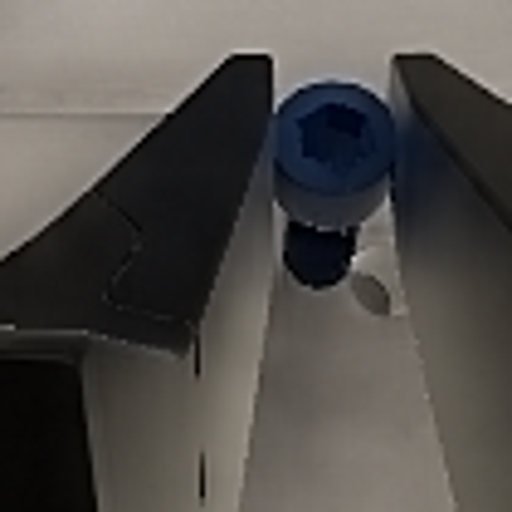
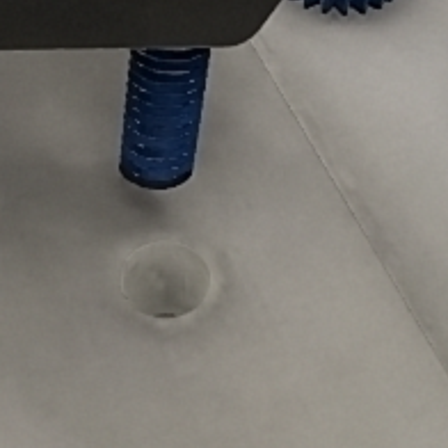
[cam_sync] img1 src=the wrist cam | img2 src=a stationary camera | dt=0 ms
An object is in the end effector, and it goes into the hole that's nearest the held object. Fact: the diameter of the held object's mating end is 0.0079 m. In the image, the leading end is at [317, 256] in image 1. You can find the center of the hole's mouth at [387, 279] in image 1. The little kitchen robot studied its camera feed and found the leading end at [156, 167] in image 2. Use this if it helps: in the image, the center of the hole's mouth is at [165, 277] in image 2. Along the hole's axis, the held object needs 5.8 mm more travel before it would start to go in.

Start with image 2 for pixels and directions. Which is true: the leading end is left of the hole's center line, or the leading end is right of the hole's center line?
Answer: Left
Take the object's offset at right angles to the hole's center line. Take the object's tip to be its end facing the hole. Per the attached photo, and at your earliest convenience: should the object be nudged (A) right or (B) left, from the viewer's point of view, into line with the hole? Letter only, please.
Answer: A
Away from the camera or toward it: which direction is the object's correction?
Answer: Toward the camera.
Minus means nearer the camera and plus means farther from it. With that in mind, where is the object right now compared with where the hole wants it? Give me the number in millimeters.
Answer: +9.8 mm
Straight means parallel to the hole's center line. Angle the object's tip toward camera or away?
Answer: away
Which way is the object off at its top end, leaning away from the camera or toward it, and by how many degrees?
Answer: Away from the camera, 10°
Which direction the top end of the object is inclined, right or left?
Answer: It is inclined to the right.
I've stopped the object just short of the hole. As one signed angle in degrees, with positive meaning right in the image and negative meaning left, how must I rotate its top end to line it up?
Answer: -6°
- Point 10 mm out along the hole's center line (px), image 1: [411, 256]
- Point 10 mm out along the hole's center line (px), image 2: [164, 214]
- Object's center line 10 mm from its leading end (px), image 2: [165, 87]
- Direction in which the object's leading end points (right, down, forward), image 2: [-0.09, 0.86, 0.49]
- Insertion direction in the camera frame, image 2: [0.01, 0.76, 0.64]
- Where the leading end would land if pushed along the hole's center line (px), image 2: [156, 203]
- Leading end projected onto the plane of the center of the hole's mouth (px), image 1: [307, 270]
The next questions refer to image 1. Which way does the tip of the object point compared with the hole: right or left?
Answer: Right
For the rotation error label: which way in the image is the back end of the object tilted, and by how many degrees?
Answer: Left, 9°
